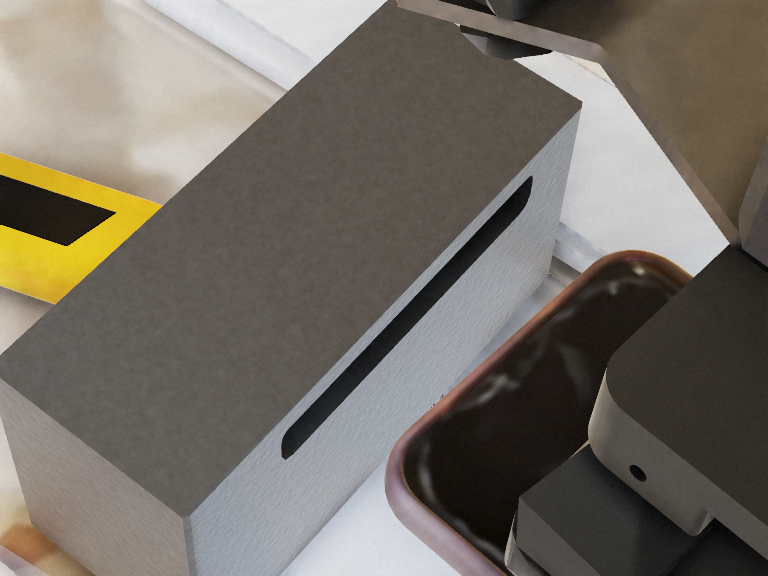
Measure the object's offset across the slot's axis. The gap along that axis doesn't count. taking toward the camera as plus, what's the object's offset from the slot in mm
+8.3 mm

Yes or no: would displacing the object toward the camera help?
No

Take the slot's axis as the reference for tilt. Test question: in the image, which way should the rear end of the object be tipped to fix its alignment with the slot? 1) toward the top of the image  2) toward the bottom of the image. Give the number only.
1

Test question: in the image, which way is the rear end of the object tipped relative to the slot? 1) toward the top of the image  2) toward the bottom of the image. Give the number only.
2

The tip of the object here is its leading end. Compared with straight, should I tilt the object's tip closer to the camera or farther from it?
Closer to the camera.

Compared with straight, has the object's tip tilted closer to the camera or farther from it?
Farther from the camera.

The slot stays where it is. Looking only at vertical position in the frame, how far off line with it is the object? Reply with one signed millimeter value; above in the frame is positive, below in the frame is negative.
+2.9 mm
